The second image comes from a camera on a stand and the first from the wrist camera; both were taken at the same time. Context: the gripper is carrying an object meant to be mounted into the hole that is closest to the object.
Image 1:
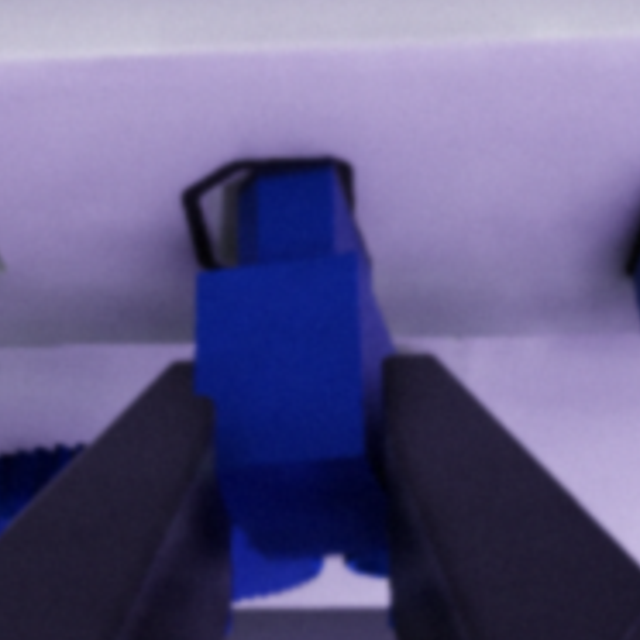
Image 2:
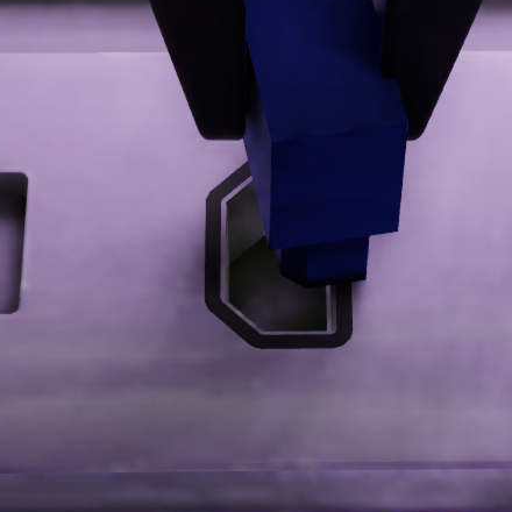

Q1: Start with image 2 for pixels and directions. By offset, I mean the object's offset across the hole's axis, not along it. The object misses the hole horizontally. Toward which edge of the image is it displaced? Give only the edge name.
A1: right
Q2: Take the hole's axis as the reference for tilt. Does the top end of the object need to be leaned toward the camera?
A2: Yes
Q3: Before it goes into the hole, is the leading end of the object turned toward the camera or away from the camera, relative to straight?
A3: toward
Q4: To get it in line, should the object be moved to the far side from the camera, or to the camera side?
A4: To the camera side, 3 mm.
